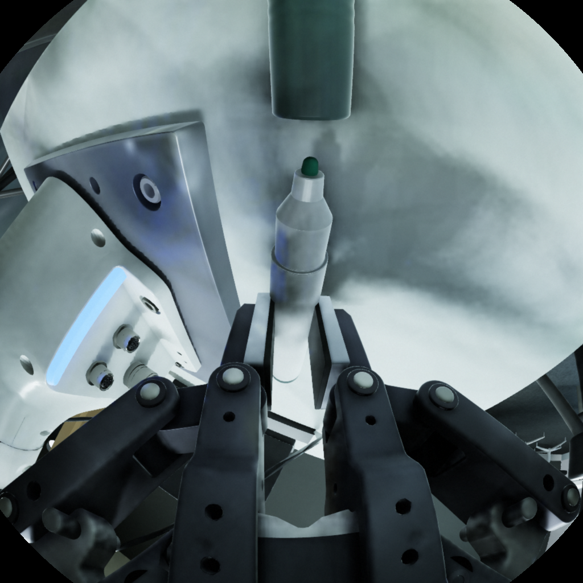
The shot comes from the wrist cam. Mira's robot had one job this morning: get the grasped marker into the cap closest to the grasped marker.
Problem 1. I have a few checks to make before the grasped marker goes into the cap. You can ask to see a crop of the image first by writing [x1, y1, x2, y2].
[220, 70, 410, 260]
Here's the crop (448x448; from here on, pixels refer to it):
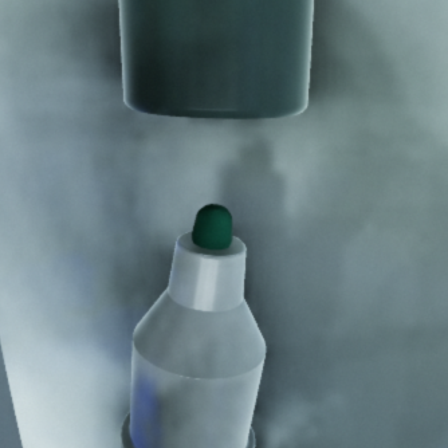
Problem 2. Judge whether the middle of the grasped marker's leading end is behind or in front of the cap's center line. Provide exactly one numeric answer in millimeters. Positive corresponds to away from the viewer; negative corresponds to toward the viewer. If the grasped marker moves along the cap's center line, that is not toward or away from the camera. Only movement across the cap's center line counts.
-2.7
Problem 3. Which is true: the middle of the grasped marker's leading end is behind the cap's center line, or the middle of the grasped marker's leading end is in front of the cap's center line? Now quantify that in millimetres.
In front, 2.7 mm
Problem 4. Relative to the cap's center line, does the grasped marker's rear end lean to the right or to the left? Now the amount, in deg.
Left, 5.0°
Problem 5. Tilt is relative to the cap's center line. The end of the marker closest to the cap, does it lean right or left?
It leans right.
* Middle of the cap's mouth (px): (215, 103)
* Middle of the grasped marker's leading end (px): (215, 205)
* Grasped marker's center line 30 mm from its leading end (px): (188, 431)
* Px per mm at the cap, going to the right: 10.7
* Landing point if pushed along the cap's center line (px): (217, 108)
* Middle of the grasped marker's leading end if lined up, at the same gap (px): (214, 197)
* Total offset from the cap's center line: 2.8 mm
